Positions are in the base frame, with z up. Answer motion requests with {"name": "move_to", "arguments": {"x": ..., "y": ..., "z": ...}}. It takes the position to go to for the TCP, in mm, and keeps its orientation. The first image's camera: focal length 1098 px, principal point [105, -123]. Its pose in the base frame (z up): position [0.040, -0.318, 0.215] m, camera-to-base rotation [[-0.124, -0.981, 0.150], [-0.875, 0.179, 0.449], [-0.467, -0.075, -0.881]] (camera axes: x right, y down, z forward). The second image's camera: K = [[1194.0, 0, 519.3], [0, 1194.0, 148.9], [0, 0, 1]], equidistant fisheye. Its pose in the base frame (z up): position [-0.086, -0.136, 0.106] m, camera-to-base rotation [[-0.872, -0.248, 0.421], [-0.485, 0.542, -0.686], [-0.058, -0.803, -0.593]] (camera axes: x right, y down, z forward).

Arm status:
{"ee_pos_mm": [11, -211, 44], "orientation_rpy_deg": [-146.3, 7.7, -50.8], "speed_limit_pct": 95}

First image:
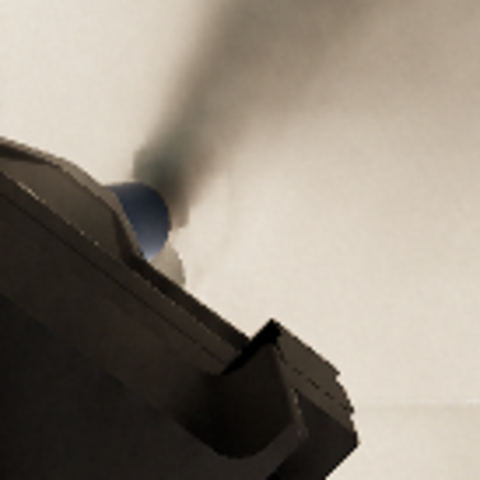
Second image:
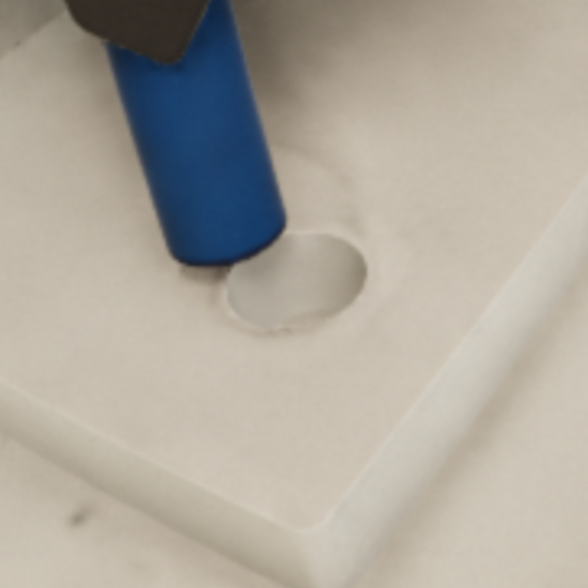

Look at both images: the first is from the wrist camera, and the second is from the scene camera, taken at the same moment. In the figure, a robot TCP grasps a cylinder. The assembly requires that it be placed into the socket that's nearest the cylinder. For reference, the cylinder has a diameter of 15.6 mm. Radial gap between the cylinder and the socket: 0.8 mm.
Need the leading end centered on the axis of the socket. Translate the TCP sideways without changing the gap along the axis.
{"name": "move_to", "arguments": {"x": 0, "y": -211, "z": 44}}
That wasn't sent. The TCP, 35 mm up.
{"name": "move_to", "arguments": {"x": 11, "y": -211, "z": 79}}
